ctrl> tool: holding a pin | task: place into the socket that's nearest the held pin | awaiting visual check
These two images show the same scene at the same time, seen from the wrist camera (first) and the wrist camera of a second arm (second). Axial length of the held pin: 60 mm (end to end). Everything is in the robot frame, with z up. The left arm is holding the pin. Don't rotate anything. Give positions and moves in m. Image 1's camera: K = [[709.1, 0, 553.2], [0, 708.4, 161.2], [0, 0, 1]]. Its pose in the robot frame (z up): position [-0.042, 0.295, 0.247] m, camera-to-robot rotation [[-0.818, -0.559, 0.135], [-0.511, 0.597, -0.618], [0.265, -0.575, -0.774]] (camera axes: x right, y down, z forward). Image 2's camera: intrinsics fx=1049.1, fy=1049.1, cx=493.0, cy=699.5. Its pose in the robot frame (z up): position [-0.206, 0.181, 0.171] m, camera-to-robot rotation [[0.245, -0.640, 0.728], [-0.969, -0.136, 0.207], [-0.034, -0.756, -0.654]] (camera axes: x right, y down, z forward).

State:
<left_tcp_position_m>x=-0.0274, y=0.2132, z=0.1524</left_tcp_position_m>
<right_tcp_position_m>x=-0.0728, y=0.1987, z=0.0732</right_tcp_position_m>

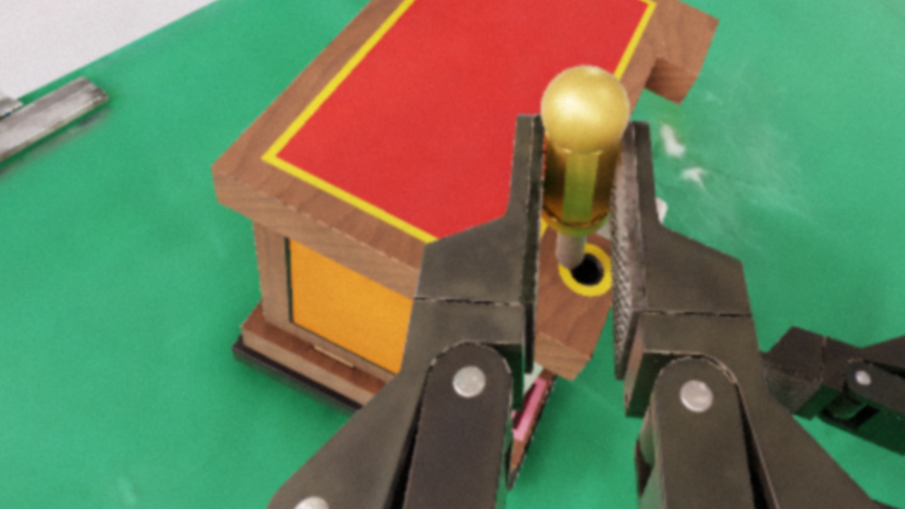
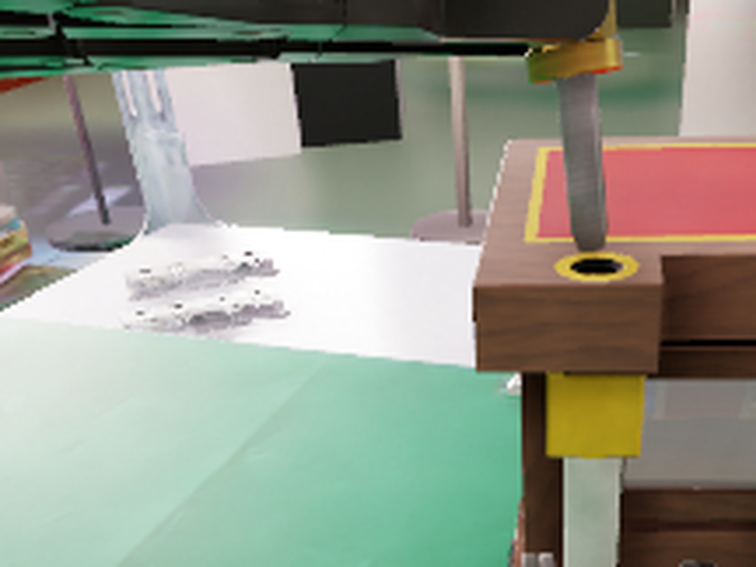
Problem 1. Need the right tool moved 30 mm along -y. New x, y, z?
x=-0.0728, y=0.1687, z=0.0732
